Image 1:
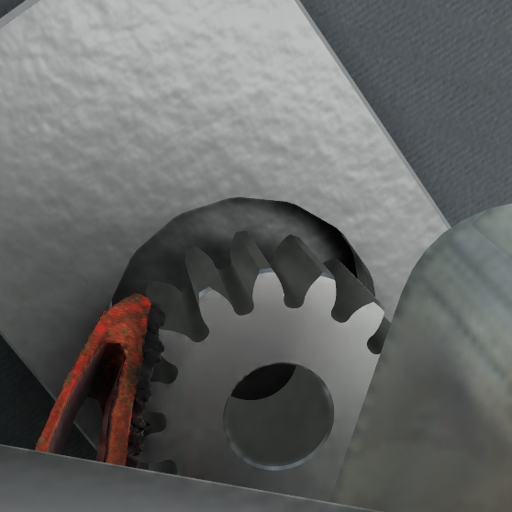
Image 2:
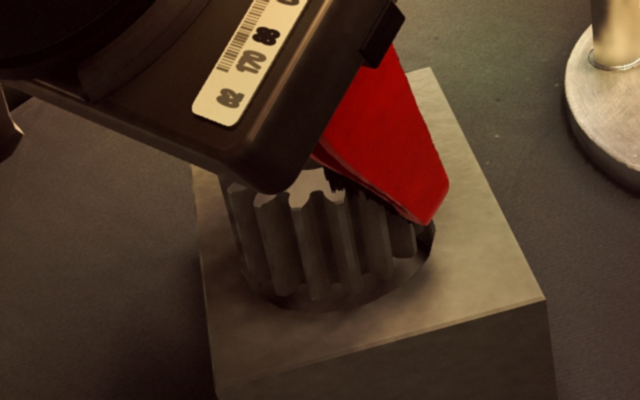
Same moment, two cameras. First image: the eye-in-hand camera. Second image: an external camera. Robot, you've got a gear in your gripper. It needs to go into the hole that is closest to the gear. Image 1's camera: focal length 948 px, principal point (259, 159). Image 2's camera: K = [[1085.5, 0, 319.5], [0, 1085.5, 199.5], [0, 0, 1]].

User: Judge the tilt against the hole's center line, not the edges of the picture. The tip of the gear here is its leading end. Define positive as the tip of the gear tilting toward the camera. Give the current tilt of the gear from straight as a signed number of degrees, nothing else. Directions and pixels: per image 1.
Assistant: -2
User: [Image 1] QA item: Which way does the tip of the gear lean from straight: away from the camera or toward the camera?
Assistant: The tip leans 2° away from the camera.
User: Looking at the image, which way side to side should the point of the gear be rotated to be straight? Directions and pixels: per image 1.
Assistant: Right
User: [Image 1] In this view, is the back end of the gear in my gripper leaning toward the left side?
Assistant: No
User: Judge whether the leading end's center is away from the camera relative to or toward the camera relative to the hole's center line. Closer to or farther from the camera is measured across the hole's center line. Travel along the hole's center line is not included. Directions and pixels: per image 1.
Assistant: Away
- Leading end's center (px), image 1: (252, 355)
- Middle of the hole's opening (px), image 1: (245, 330)
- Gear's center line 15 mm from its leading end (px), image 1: (267, 389)
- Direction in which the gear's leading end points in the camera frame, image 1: [-0.15, -0.14, 0.98]
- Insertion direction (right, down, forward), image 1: [-0.12, -0.18, 0.98]
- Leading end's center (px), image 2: (331, 238)
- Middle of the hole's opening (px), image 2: (336, 242)
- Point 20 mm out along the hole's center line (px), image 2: (318, 175)
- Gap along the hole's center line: 3.8 mm
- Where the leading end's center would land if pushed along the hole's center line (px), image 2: (334, 250)
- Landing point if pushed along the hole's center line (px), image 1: (250, 347)
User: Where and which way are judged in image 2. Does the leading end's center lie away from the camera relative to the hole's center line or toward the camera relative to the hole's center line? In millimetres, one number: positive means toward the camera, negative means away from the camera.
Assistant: +2.8
